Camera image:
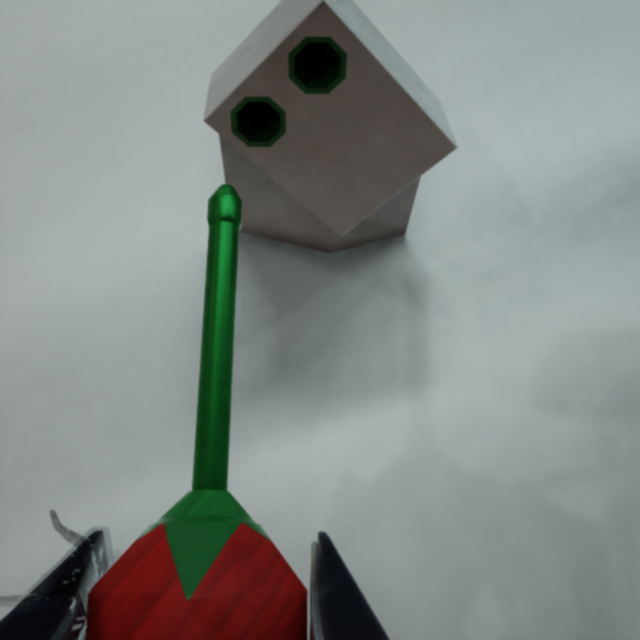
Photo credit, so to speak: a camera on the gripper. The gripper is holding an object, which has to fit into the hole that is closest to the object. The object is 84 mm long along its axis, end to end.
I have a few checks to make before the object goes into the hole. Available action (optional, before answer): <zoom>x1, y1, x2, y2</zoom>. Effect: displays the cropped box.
<zoom>30, 0, 420, 390</zoom>
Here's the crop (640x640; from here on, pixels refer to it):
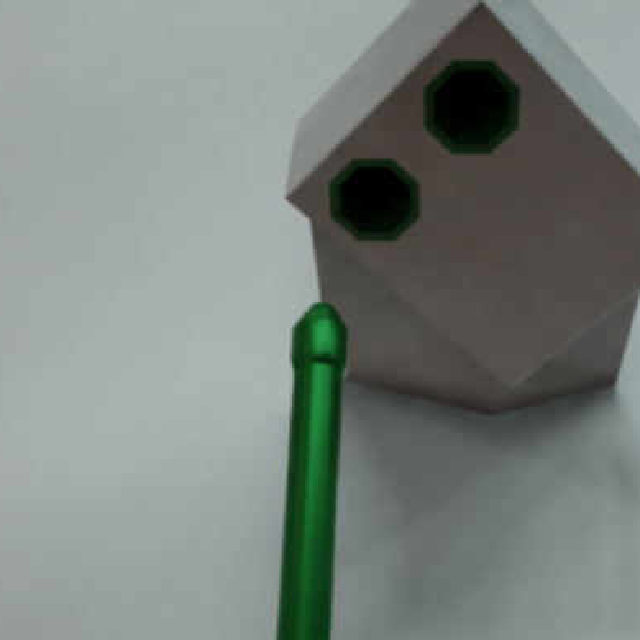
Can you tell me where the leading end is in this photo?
(322, 307)
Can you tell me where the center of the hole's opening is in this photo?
(374, 200)
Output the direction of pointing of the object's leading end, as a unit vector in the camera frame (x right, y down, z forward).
[-0.01, -0.93, 0.36]
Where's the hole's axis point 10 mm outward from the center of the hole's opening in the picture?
(372, 240)
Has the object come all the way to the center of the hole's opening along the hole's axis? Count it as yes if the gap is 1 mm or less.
No
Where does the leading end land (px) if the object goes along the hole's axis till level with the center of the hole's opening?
(334, 193)
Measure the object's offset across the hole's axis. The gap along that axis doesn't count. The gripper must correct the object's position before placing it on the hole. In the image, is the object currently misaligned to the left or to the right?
To the left
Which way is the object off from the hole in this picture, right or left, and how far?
Left, 5.3 mm
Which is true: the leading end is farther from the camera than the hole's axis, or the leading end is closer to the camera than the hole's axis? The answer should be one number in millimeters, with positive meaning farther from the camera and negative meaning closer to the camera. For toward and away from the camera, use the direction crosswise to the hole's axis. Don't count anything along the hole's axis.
-0.4
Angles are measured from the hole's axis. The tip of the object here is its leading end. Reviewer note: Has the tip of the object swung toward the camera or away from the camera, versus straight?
The tip has swung 23.7° toward the camera.
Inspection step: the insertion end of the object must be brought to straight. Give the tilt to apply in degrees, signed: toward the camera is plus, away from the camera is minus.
-23.7°
